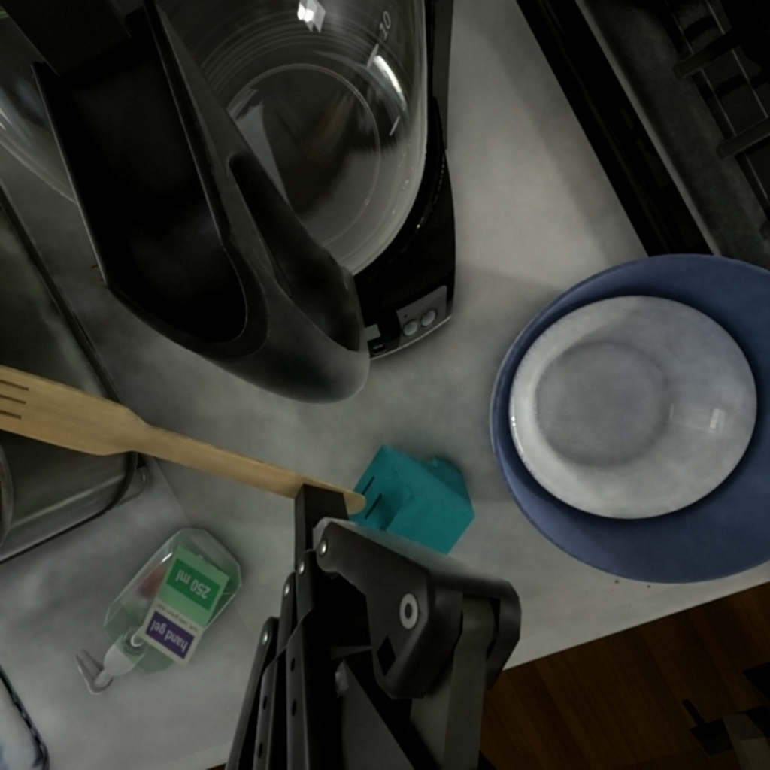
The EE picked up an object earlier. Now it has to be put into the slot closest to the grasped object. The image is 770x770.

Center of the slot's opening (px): (373, 506)
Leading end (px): (363, 507)
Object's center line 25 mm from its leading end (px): (323, 495)
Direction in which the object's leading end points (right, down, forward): [0.78, 0.43, 0.45]
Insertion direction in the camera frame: [0.80, 0.42, 0.44]
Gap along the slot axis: 6 mm
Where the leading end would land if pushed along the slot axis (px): (372, 510)
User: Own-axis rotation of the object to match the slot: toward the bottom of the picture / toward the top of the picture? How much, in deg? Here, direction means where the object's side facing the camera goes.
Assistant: 15° up
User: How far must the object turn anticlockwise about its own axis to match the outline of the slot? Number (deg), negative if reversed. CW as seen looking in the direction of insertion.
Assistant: 15
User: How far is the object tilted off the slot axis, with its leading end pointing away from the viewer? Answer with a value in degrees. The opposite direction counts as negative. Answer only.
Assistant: 1
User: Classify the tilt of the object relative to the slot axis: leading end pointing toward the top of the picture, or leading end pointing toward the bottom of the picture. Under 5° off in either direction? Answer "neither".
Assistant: neither
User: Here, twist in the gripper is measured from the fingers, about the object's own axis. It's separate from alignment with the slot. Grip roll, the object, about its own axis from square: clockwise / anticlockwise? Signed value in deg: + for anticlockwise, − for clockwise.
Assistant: -8
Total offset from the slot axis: 2 mm
